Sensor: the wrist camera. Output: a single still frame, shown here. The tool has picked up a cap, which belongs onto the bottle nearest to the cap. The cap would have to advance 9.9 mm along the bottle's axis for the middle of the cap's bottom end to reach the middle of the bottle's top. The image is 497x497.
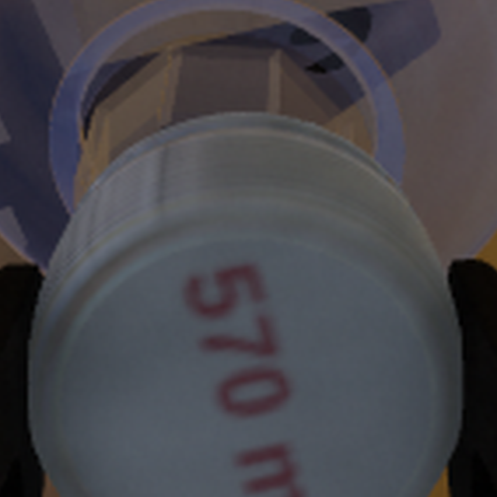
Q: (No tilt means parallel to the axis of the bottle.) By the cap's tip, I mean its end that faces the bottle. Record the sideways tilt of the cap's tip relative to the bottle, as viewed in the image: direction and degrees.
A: Left, 3°
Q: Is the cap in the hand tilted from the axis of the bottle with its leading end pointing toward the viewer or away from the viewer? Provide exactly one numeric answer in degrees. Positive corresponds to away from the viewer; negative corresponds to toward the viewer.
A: +5
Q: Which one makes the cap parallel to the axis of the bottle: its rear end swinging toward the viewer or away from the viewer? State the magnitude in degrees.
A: 5° away
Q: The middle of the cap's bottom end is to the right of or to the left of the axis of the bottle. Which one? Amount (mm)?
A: 3.0 mm right
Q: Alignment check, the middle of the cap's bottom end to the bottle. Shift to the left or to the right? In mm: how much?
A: 3.0 mm left
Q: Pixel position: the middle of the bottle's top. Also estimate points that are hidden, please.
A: [213, 239]
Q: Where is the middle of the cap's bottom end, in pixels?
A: [243, 284]
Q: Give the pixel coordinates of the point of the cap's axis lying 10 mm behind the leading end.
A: [245, 346]
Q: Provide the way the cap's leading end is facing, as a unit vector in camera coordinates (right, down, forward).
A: [-0.03, -0.27, 0.96]
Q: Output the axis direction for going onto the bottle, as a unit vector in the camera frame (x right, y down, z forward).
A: [0.03, -0.35, 0.94]
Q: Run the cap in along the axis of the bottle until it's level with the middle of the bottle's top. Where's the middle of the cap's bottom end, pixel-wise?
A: [248, 223]
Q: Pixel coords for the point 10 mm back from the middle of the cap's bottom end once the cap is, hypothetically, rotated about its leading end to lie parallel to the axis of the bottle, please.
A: [238, 356]
